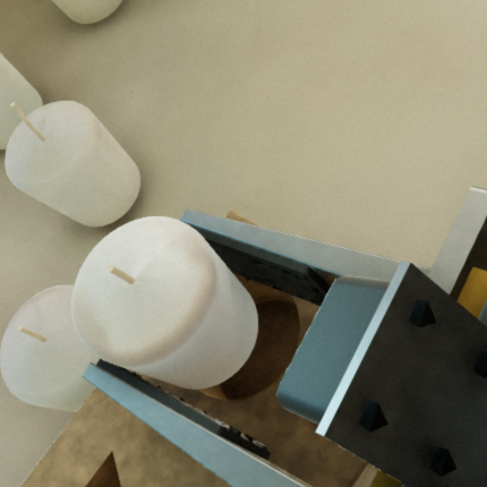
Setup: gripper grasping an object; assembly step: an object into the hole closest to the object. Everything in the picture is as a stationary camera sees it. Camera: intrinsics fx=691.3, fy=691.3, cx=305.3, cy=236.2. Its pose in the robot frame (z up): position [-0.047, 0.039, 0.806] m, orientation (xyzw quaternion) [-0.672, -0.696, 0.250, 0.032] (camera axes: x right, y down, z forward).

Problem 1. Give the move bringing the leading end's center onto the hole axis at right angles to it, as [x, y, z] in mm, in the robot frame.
[-0.3, 9.1, 0.0]
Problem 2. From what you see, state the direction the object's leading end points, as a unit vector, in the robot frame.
[0.02, 0.00, -1.00]
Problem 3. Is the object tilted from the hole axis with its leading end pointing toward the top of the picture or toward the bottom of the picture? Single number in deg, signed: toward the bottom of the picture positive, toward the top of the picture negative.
1
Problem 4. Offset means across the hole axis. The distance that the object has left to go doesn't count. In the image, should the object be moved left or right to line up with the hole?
Right
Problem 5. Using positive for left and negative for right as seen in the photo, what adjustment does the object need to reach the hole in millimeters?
-9 mm
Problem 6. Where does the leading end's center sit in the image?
(205, 332)
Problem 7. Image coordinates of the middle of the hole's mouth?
(236, 332)
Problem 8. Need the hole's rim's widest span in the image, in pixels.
136 px
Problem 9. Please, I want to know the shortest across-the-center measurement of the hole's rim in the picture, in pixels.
118 px
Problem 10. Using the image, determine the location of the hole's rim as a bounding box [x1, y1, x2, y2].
[175, 269, 299, 399]
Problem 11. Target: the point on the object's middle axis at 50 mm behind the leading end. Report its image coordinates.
(113, 267)
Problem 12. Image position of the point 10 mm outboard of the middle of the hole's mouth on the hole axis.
(222, 322)
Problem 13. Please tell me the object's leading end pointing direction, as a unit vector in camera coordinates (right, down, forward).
[0.29, 0.41, 0.86]
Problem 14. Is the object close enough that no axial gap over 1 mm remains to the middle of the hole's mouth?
yes
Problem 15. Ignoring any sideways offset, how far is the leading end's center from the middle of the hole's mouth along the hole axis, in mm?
1 mm
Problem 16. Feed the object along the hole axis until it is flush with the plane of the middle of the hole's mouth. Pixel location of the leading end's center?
(206, 332)
